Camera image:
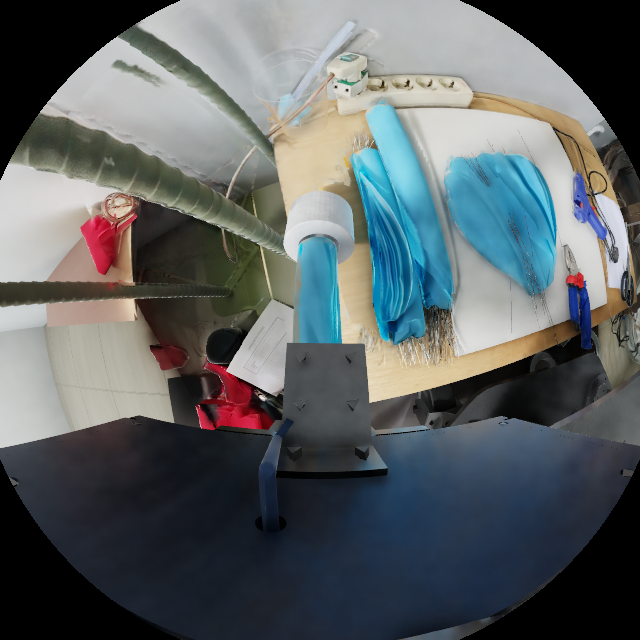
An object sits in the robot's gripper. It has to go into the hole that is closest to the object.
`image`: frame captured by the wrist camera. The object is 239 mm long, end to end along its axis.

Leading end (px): [317, 247]
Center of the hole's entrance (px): [318, 246]
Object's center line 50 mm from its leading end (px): [317, 291]
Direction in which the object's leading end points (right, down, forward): [-0.01, -0.92, 0.39]
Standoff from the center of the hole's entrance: 1 mm
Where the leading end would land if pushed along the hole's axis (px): [317, 246]

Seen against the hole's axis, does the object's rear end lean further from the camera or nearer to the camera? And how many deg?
Further, 1°

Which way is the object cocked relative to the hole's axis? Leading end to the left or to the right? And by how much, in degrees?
Left, 3°
